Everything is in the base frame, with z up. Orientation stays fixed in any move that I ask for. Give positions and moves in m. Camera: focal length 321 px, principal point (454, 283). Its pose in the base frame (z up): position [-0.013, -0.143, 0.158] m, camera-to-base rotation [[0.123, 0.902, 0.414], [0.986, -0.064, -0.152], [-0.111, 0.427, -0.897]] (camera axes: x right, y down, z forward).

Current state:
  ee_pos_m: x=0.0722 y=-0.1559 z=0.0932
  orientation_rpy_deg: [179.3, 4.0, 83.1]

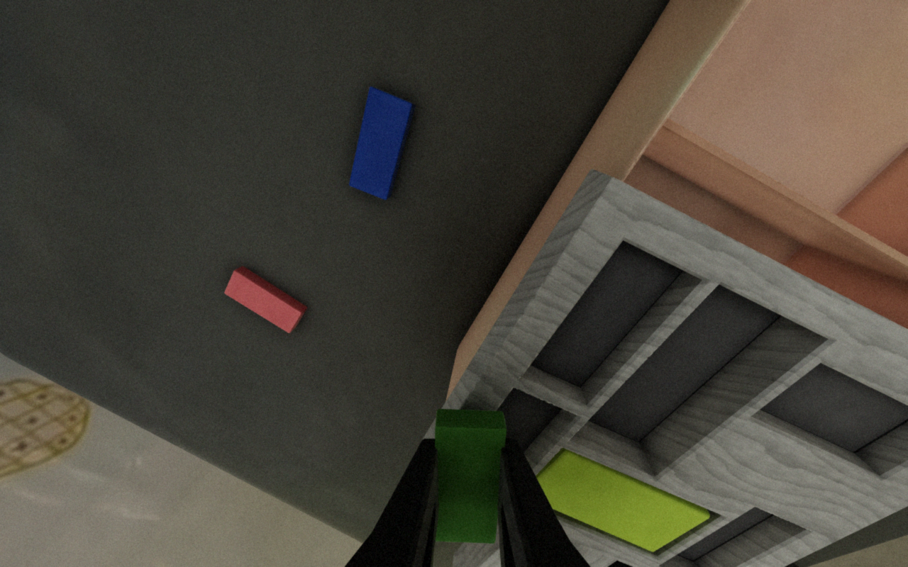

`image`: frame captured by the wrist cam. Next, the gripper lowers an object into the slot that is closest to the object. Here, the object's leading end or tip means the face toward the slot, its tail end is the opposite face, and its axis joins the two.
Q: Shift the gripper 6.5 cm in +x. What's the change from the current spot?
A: x=0.0650 y=0.0000 z=0.0000
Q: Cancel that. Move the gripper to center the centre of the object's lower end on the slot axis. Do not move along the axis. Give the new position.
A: x=0.0737 y=-0.1431 z=0.0932
